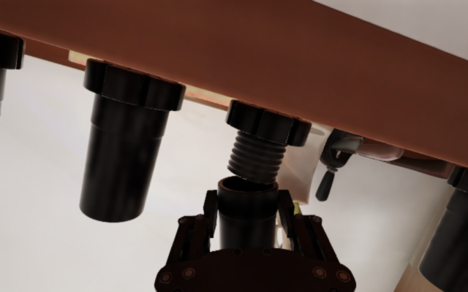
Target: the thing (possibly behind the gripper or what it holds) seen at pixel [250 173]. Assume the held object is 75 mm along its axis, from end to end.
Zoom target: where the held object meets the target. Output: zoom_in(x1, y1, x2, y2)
zoom_in(200, 110, 330, 240)
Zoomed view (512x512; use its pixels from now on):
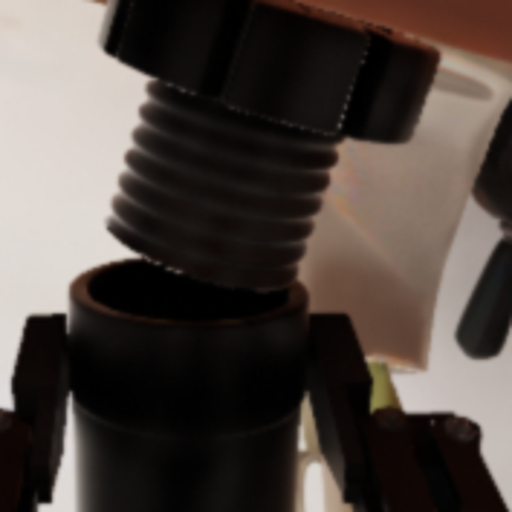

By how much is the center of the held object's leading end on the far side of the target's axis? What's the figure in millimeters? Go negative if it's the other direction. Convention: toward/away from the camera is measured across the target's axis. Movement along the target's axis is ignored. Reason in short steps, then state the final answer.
Leading end at (188, 286), target at (200, 247)
Gap along the axis ≈ 7.6 mm
Pushed straight on, it lands at (200, 248)
Its miss has a component of 0.2 px toward the camera
Scale that way ≈ 1.6 px/mm
Offset = 0.2 / 1.6 = 0.1 mm
Answer: -0.1

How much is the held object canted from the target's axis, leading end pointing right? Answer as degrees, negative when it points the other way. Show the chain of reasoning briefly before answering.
Leading end at (188, 286)
30 mm back along its center line: (185, 441)
If it were straight, that would be at (140, 431)
The difference has a component of 45.5 px right
At about 5.43 px/mm, that's 45.5 / 5.43 = 8.4 mm
Its back end leans asin(8.4 / 30) = 16° that way, so its leading end points left
Answer: -16
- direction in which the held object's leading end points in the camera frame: [0.01, -0.99, -0.16]
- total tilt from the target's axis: 16°
